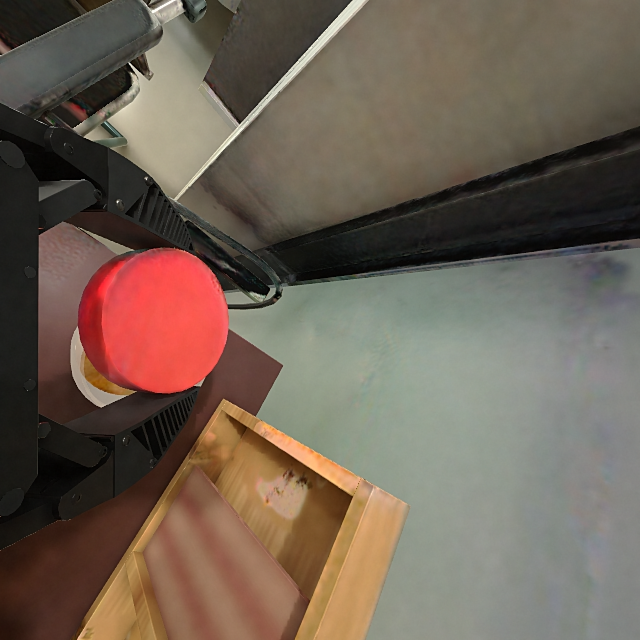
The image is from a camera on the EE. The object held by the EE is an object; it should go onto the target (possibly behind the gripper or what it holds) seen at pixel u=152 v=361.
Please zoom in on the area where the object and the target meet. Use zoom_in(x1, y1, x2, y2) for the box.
zoom_in(0, 190, 330, 520)
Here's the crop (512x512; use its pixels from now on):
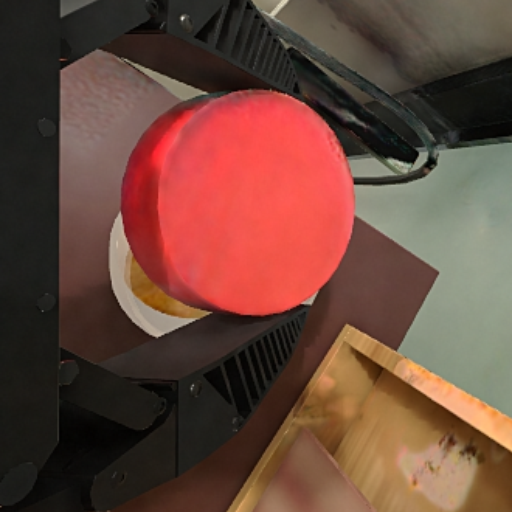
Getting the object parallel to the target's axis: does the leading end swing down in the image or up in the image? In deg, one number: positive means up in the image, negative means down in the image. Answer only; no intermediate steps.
+1
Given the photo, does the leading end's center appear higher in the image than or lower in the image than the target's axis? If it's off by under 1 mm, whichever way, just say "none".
higher
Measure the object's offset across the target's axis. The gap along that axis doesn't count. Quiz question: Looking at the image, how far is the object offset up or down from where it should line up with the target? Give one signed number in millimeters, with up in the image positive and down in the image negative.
+23.8 mm
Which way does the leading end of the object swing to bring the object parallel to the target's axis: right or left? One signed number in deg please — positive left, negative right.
-25
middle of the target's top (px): [236, 266]
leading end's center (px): [245, 202]
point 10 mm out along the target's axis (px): [242, 270]
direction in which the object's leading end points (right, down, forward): [-0.91, 0.01, 0.42]
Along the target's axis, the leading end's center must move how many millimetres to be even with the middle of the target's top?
Unclear when looking along the axis: about 0 to 21 mm. A side view would help.
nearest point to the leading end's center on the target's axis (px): [247, 273]
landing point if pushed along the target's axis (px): [234, 201]
